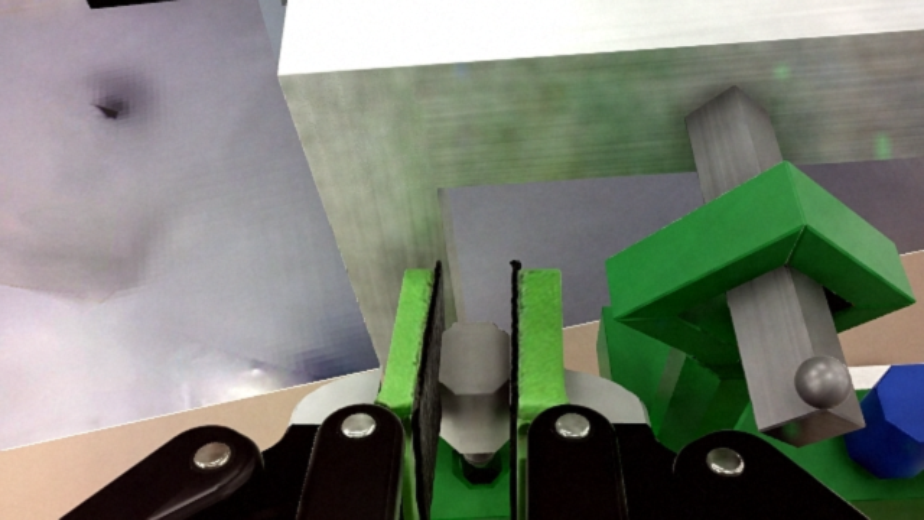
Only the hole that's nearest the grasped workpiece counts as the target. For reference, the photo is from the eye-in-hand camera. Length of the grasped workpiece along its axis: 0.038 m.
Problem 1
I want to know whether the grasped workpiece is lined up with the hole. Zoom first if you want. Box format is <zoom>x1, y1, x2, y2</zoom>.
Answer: <zoom>410, 370, 560, 520</zoom>
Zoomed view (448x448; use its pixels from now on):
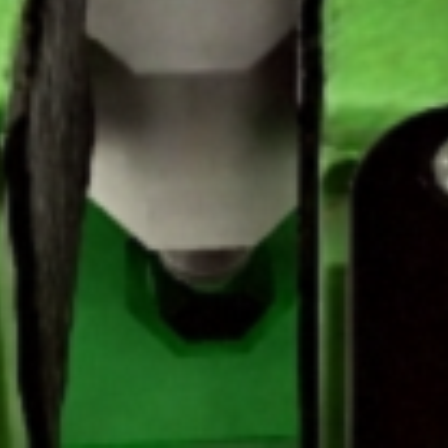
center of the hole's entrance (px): [209, 272]
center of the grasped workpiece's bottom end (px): [207, 268]
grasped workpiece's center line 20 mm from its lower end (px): [198, 118]
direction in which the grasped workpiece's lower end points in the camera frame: [0.04, 0.67, 0.74]
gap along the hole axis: 0.8 mm
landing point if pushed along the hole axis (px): [207, 272]
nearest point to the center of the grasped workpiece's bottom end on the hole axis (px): [209, 268]

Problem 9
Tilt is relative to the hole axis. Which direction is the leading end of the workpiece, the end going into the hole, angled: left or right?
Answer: left

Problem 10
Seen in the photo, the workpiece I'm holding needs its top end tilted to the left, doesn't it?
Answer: Yes

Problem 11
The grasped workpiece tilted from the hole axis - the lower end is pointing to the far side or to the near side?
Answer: near side

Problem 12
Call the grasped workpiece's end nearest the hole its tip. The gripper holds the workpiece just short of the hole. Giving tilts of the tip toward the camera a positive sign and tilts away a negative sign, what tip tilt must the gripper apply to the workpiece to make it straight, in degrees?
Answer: -9°
